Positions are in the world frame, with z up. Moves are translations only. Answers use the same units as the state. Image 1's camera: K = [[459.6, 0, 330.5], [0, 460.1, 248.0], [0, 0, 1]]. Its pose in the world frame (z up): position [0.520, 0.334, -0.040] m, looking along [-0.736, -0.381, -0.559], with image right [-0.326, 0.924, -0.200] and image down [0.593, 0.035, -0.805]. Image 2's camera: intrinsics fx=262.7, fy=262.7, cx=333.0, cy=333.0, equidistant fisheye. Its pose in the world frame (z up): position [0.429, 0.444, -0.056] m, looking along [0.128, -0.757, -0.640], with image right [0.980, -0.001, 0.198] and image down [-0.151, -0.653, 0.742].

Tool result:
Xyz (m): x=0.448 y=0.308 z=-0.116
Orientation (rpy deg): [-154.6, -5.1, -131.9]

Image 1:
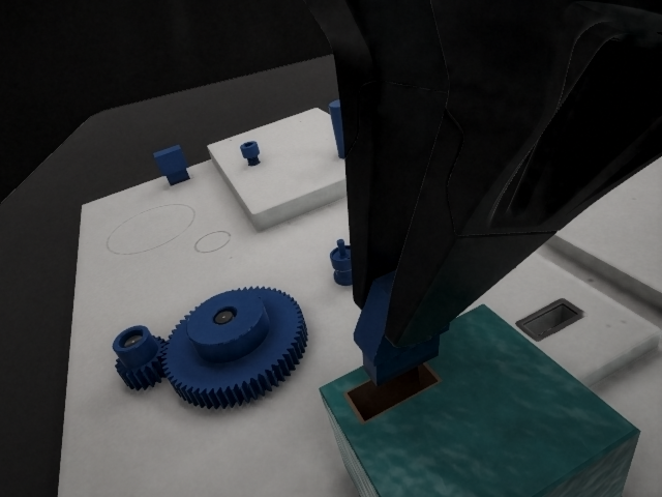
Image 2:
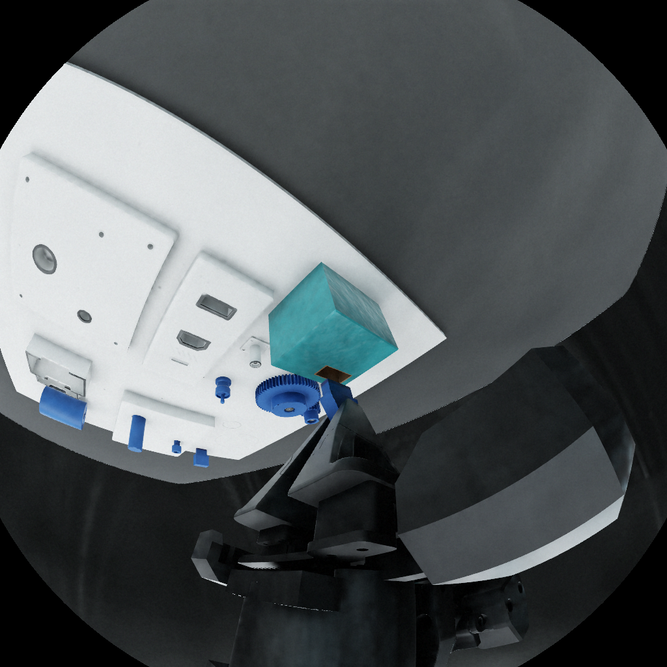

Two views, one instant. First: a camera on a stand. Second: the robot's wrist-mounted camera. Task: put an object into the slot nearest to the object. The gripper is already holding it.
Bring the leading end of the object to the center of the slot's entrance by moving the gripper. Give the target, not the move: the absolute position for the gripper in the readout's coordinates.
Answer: x=0.449 y=0.305 z=-0.126
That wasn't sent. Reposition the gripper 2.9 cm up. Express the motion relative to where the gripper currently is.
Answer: x=0.000 y=0.000 z=0.029
